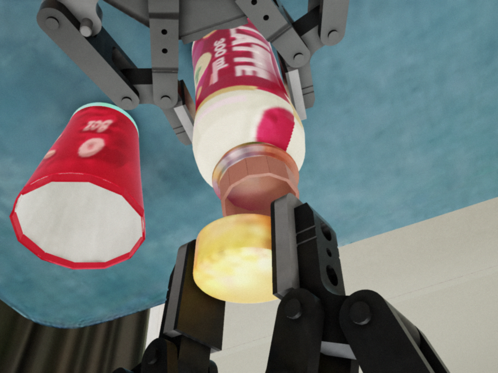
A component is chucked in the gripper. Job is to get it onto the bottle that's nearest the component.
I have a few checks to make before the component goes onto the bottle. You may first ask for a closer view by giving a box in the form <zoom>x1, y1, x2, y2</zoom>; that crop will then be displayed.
<zoom>120, 70, 330, 280</zoom>
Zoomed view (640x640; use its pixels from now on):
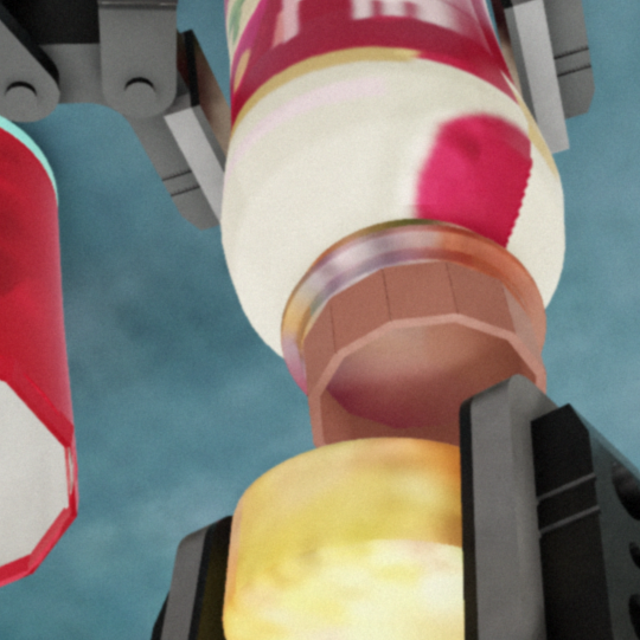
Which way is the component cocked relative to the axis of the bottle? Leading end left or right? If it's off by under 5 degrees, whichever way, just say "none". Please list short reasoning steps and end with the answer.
Leading end at [390, 525]
10 mm back along its center line: [389, 595]
If it were straight, that would be at [400, 587]
The difference has a component of 12.5 px left
At about 8.53 px/mm, that's 12.5 / 8.53 = 1.5 mm
Its back end leans asin(1.5 / 10) = 9° that way, so its leading end points right
Final answer: right
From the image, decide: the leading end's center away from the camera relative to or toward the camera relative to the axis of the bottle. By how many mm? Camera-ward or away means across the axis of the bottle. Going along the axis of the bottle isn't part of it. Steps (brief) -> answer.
Leading end at [390, 525], bottle at [428, 409]
Gap along the axis ≈ 21.2 mm
Pushed straight on, it lands at [373, 411]
Its miss has a component of 8.0 px toward the camera
Scale that way ≈ 5.42 px/mm
Offset = 8.0 / 5.42 = 1.5 mm
Final answer: toward, 1.5 mm
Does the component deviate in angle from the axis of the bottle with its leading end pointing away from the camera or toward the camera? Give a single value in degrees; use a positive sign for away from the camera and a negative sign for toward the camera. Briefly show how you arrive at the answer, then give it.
Leading end at [390, 525]
10 mm back along its center line: [389, 595]
If it were straight, that would be at [400, 587]
The difference has a component of 6.5 px away from the camera
At about 5.53 px/mm, that's 6.5 / 5.53 = 1.2 mm
Its back end leans asin(1.2 / 10) = 7° that way, so its leading end points toward the camera
Final answer: -7
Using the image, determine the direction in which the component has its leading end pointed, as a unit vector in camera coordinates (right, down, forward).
[0.02, -0.73, 0.68]
